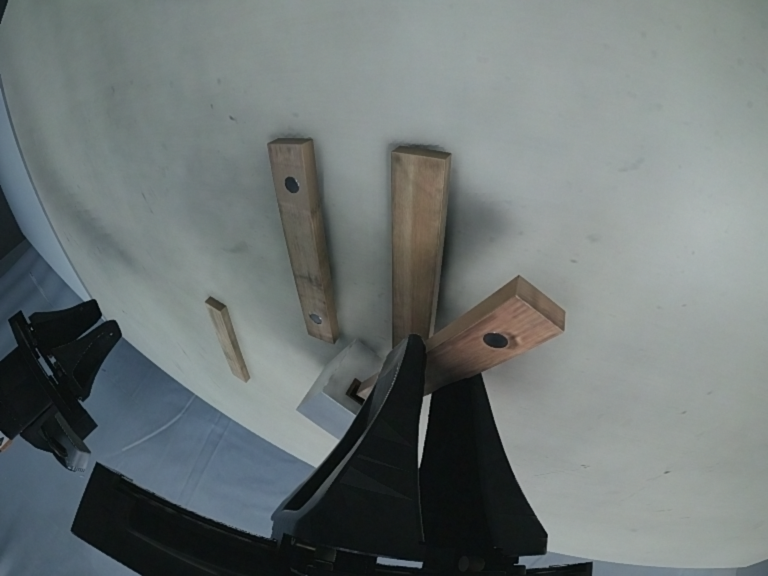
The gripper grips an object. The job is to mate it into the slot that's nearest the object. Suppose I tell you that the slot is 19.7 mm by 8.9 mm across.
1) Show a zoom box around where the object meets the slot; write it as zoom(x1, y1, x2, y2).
zoom(330, 340, 430, 440)
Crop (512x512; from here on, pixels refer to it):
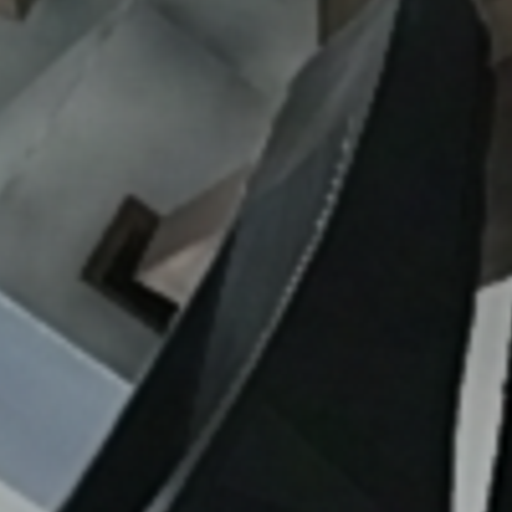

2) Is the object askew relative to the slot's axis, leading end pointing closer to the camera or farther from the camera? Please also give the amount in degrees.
farther, 5°

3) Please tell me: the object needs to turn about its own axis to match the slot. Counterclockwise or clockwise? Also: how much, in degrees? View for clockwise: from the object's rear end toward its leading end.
clockwise, 5°
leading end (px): (225, 291)
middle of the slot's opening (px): (199, 303)
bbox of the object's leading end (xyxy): [132, 215, 316, 366]
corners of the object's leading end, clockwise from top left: (162, 215), (316, 303), (288, 366), (132, 278)
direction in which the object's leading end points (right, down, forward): [-0.40, 0.46, 0.79]
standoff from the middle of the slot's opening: 5.5 mm
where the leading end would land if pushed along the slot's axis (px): (201, 304)
